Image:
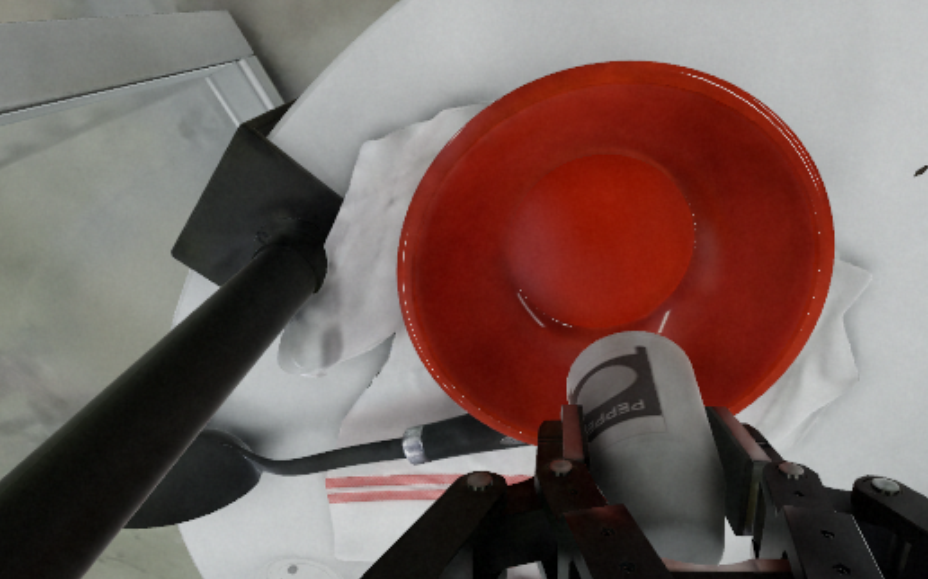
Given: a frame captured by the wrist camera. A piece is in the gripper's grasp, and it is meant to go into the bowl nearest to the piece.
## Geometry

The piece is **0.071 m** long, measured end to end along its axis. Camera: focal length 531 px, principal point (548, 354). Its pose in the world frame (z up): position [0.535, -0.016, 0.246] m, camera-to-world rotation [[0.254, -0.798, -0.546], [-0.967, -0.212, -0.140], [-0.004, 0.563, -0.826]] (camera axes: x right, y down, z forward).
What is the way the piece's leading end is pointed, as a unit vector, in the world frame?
[-0.02, 0.00, -1.00]
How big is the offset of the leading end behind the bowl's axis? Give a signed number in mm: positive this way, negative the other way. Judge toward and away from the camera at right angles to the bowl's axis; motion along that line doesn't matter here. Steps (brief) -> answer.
Leading end at (629, 384), bowl at (612, 303)
Gap along the axis ≈ 30.2 mm
Pushed straight in, it lands at (620, 338)
Its miss has a component of 35.4 px away from the viewer
Scale that way ≈ 2.18 px/mm
Offset = 35.4 / 2.18 = 16.2 mm
=> 16.2
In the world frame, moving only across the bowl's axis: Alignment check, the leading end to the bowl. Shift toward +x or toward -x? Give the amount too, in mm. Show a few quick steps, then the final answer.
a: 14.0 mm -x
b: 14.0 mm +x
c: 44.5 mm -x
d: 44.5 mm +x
Move to the right ≈ -0.5 mm, along [0.47, -0.88, 0.00]
Move away from the viewer ≈ -16.2 mm, along [-0.88, -0.47, 0.00]
x: -0.5 × 0.47 + -16.2 × -0.88 = 14.0 mm
=> b
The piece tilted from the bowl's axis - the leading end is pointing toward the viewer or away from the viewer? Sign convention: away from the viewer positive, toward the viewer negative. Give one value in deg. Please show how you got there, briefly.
Leading end at (629, 384)
50 mm back along its center line: (653, 493)
If it were straight, that would be at (651, 495)
The difference has a component of 1.8 px toward the viewer
At about 2.45 px/mm, that's 1.8 / 2.45 = 0.7 mm
Its rear end leans asin(0.7 / 50) = 1° that way, so its leading end points away from the viewer
=> 1
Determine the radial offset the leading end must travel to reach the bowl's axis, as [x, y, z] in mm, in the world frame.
[14.1, 8.1, 0.0]
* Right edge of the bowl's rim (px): (819, 260)
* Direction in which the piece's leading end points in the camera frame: [0.00, -0.55, 0.84]
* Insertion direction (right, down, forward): [0.00, -0.56, 0.83]
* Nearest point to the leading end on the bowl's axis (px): (620, 347)
